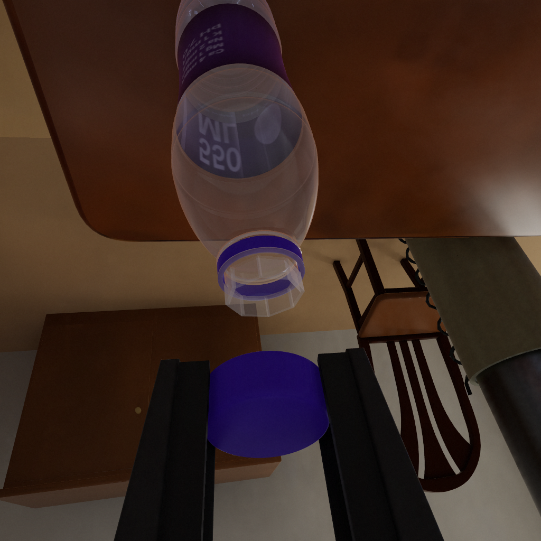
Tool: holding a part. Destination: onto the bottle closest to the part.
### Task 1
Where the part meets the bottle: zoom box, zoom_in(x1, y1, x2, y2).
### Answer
zoom_in(120, 160, 430, 470)
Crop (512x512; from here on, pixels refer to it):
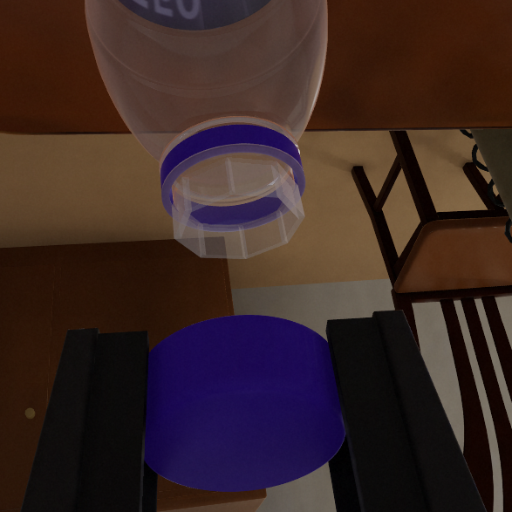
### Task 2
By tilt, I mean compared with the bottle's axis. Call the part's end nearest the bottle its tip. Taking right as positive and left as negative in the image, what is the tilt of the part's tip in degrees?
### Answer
2°
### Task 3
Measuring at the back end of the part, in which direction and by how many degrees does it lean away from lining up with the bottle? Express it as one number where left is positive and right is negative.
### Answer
+2°
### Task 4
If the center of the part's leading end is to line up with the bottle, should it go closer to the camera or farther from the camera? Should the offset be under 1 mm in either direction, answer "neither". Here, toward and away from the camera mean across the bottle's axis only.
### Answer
farther
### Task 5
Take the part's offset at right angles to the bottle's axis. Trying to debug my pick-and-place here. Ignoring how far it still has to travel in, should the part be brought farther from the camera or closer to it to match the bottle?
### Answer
Farther
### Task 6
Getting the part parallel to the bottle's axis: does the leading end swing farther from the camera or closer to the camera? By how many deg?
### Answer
closer, 15 degrees
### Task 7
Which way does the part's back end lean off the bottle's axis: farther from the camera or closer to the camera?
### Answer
closer
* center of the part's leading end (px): [239, 377]
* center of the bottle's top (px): [239, 227]
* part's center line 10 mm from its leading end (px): [243, 434]
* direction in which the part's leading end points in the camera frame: [-0.08, -0.63, 0.77]
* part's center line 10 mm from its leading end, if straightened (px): [246, 440]
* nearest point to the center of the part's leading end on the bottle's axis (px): [263, 389]
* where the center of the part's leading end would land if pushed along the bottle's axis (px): [217, 208]
